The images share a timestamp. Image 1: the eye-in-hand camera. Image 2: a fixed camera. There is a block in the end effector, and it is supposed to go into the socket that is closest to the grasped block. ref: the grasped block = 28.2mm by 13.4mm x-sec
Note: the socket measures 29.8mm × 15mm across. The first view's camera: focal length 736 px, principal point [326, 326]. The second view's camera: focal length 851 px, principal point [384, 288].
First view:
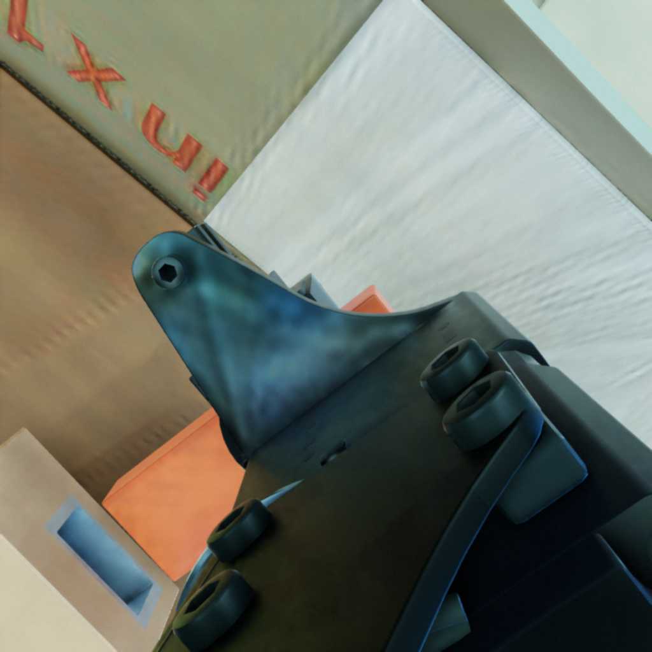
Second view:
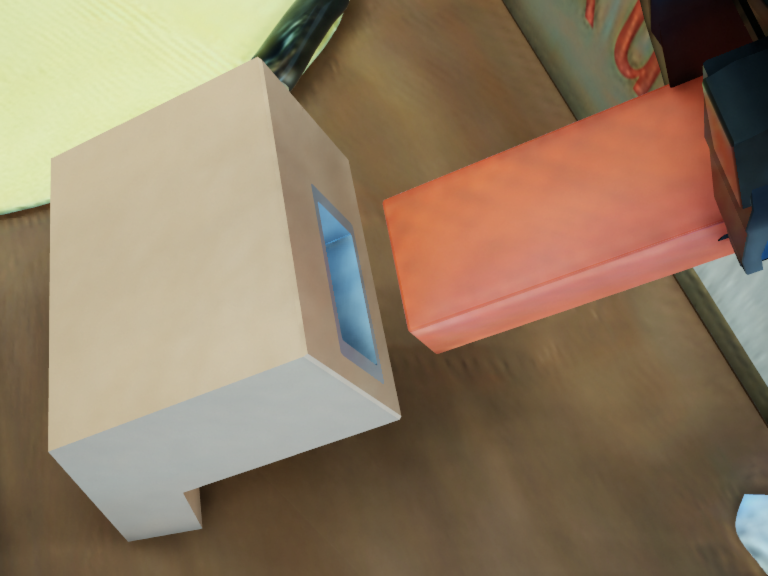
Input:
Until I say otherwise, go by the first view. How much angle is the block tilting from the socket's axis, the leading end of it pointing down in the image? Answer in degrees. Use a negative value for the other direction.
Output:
-1.5
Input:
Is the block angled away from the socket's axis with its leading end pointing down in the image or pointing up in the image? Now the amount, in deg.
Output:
Up, 1.5 degrees
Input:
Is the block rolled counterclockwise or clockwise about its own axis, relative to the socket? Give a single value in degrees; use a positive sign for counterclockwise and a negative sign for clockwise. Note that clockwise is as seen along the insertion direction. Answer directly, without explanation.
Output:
0.7
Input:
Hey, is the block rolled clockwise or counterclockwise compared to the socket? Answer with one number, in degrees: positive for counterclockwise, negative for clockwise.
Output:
0.7
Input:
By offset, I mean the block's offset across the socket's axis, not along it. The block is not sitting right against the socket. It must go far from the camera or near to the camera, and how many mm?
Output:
Near to the camera, by 4.4 mm.
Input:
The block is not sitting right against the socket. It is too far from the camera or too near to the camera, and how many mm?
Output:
Too far from the camera, by 4.4 mm.
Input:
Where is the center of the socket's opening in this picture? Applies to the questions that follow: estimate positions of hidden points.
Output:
[107, 559]
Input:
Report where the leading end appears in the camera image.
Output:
[144, 530]
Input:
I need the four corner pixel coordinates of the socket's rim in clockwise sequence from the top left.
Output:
[78, 505], [153, 583], [138, 616], [56, 532]
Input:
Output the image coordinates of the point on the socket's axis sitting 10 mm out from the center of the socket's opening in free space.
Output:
[135, 537]
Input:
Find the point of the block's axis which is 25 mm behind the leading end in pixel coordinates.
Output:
[216, 477]
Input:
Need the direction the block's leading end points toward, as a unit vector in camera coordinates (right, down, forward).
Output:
[-0.78, 0.60, 0.17]
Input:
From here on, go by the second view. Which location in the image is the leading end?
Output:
[408, 277]
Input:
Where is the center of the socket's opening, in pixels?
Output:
[347, 282]
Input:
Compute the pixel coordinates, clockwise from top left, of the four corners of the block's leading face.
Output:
[380, 199], [408, 229], [435, 355], [407, 332]
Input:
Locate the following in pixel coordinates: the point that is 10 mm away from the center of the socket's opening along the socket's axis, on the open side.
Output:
[395, 264]
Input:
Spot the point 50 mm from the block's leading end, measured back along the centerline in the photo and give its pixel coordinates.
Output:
[672, 178]
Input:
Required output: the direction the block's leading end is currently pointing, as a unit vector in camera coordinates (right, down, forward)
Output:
[-0.89, 0.33, 0.30]
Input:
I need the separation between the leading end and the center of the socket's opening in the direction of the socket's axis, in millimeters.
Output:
10.6 mm
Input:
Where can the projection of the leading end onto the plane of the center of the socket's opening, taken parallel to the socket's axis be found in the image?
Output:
[358, 296]
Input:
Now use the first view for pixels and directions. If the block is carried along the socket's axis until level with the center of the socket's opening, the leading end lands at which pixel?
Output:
[115, 553]
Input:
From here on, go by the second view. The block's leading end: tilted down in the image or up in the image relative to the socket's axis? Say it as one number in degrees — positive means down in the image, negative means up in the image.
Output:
-0.7
